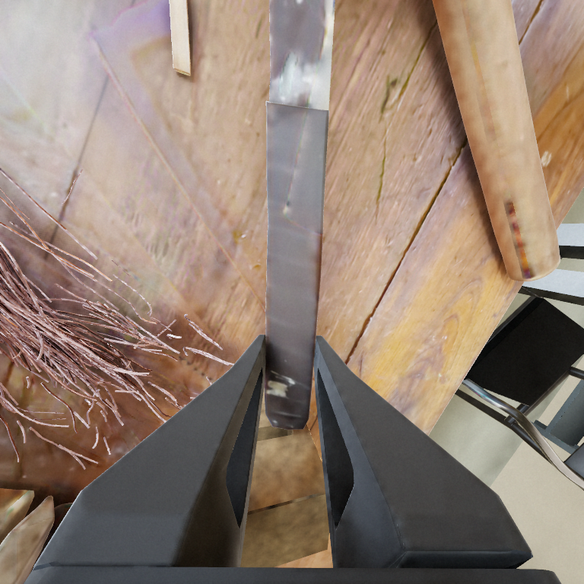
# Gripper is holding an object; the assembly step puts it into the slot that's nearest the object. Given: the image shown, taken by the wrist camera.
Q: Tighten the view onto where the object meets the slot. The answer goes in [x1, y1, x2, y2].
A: [170, 280, 390, 500]
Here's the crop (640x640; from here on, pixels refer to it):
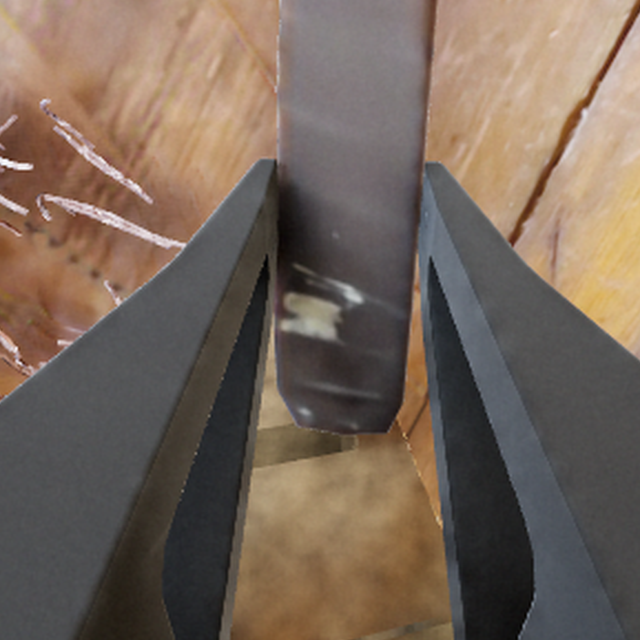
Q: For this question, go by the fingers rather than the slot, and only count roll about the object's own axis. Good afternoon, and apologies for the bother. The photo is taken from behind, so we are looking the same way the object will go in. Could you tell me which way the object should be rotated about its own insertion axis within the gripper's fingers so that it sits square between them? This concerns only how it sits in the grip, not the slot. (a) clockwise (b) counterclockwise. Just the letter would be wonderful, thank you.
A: b
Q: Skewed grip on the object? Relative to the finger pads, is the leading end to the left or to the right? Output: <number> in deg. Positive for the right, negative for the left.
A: -1
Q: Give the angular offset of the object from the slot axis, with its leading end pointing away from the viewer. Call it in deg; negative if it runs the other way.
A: 0
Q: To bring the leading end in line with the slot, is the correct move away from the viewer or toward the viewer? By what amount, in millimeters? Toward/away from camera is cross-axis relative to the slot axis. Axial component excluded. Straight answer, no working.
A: 0 mm
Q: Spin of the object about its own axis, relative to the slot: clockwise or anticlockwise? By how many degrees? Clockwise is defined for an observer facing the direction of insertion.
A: 24 deg clockwise
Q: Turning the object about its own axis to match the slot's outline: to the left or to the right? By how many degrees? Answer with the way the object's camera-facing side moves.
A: 24 deg right
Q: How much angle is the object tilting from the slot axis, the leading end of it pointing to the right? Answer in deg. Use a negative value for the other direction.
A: 0
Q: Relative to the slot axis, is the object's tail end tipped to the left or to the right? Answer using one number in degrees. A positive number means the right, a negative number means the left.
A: 0
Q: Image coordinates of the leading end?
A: [335, 429]
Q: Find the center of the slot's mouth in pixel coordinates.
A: [279, 444]
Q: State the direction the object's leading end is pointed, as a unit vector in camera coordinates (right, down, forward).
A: [-0.04, 0.97, 0.25]
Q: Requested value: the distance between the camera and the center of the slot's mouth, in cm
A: 14.2 cm
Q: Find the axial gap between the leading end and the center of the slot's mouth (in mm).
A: 3
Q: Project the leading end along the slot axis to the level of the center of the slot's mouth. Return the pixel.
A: [334, 443]
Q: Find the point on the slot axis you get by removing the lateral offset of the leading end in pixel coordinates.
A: [279, 430]
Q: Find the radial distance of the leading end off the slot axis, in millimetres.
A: 10
